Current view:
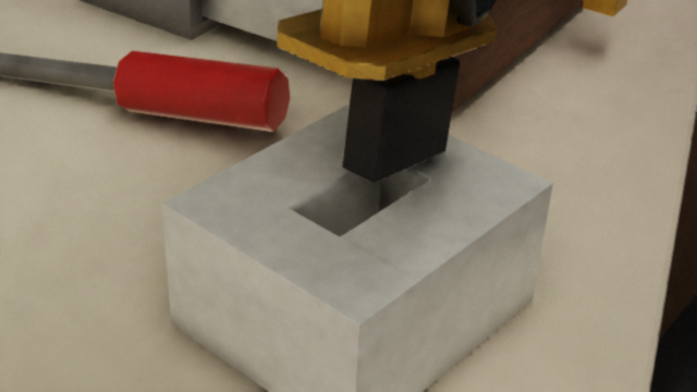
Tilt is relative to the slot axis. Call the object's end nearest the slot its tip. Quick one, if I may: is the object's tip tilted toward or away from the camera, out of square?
Toward
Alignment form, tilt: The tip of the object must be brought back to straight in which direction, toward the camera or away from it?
The tip must be brought back 6° away from the camera.
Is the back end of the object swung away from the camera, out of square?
Yes
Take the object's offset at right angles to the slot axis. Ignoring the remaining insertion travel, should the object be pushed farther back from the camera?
No.
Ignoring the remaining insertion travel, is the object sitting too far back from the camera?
Yes.
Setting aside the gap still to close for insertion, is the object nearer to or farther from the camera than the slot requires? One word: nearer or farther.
farther
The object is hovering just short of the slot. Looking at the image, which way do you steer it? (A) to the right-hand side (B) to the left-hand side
B
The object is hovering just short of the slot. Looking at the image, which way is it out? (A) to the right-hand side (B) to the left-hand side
A
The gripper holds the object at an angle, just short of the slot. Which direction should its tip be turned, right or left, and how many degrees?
Right, 4 degrees
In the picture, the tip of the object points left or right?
left
